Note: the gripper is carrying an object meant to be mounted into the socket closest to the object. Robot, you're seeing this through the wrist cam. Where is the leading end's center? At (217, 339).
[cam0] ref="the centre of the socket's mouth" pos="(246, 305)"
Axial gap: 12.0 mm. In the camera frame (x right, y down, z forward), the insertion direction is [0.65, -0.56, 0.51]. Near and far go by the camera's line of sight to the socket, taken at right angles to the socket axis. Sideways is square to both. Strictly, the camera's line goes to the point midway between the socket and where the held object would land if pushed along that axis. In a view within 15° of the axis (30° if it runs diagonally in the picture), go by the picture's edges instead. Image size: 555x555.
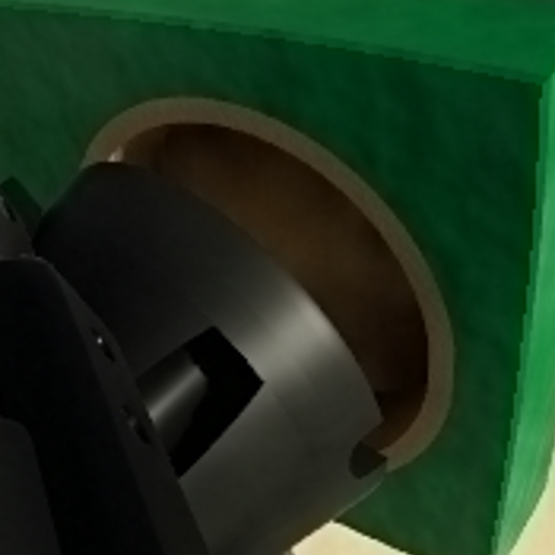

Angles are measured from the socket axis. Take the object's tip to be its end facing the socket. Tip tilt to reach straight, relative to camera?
14° away from the camera.
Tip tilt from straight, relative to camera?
14° toward the camera.
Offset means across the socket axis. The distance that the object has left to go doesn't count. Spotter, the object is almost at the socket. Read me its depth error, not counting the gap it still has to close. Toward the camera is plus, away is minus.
+4.8 mm
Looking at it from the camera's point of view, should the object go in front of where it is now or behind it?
behind
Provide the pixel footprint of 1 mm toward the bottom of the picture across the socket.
6.4
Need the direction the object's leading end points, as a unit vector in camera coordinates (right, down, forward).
[0.72, -0.63, 0.29]
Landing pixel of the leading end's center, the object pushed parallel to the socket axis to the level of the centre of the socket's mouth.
(262, 293)
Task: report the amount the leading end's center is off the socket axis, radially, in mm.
4.8 mm
